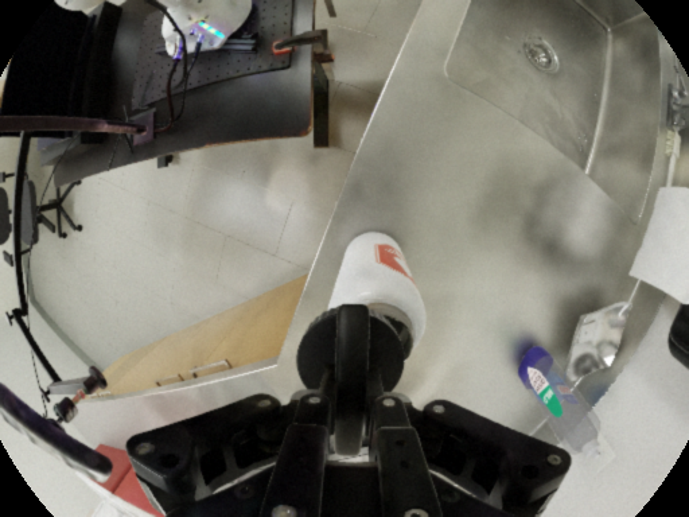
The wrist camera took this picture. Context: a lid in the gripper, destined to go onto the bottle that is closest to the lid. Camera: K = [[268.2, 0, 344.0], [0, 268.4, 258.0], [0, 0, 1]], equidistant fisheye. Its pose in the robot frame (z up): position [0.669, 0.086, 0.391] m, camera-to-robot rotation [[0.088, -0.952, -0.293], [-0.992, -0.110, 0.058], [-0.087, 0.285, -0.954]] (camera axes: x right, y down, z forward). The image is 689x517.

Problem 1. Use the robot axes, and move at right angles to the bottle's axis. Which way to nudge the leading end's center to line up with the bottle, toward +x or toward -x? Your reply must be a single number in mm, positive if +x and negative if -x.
-7.0
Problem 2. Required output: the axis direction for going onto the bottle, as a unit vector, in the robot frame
[0.00, 0.00, -1.00]
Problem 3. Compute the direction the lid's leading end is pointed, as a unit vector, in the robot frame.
[-0.26, 0.05, -0.96]
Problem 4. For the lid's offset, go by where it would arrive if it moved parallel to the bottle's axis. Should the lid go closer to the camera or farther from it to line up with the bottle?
Farther
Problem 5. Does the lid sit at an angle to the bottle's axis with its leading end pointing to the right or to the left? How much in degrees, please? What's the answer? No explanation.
Left, 4 degrees
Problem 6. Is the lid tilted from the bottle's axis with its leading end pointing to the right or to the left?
Left
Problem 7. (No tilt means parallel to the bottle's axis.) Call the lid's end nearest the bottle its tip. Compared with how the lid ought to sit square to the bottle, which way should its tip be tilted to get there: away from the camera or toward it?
Toward it
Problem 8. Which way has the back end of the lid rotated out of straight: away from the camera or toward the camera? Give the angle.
Toward the camera, 15°
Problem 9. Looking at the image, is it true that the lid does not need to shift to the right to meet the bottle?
No
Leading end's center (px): [350, 352]
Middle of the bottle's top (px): [377, 346]
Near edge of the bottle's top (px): [379, 313]
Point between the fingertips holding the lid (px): [350, 380]
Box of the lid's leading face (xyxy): [301, 304, 399, 394]
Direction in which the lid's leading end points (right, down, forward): [0.01, -0.03, 1.00]
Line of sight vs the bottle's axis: 35 degrees
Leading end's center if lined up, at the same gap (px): [377, 363]
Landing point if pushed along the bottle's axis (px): [352, 336]
